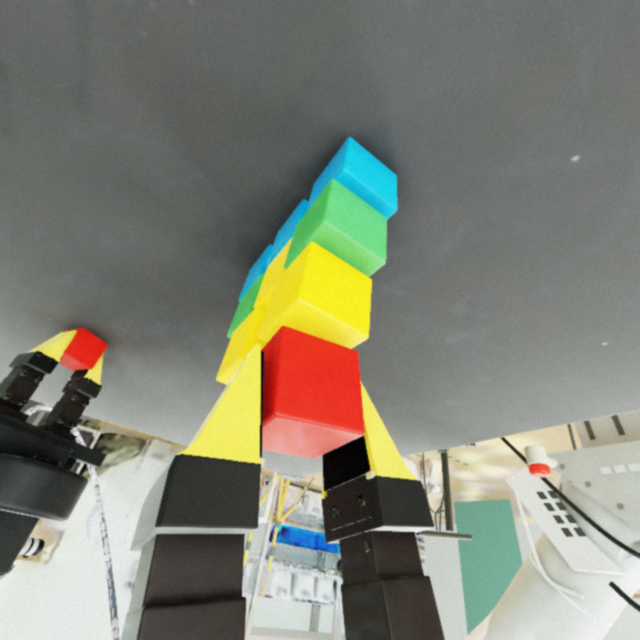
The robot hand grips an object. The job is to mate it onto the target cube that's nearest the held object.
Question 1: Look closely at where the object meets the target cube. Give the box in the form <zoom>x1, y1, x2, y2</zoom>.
<zoom>190, 250, 450, 510</zoom>
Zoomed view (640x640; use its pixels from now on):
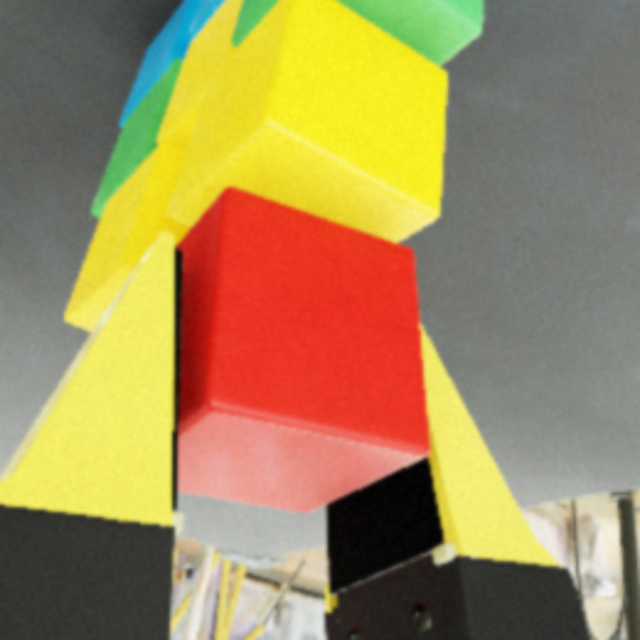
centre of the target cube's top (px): (297, 218)
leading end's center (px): (274, 265)
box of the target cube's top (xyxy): [162, 120, 444, 292]
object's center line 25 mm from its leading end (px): (267, 432)
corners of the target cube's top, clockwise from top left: (162, 217), (263, 120), (444, 219), (323, 292)
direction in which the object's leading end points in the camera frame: [0.00, -0.79, 0.62]
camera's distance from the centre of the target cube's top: 11.7 cm
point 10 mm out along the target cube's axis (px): (286, 276)
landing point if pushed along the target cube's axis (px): (280, 234)

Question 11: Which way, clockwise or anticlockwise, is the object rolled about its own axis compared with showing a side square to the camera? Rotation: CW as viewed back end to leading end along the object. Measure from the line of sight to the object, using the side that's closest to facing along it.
clockwise

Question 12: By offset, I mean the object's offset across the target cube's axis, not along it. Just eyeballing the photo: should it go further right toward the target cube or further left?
It should go further right.

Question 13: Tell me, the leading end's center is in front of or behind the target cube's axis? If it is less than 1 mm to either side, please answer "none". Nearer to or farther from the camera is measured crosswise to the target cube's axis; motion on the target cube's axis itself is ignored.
behind

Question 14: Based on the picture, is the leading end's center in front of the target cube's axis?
no

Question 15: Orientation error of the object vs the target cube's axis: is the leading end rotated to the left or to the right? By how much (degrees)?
left, 8°

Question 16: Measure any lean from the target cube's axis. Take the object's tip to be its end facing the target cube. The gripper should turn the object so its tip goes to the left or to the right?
So the tip goes to the right.

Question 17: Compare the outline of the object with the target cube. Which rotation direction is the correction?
Clockwise

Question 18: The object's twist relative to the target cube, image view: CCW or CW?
CCW

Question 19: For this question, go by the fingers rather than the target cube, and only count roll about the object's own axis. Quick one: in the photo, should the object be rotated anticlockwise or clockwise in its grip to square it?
It should be rotated clockwise in its grip.

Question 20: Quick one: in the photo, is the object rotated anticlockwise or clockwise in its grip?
It's rotated anticlockwise in its grip.
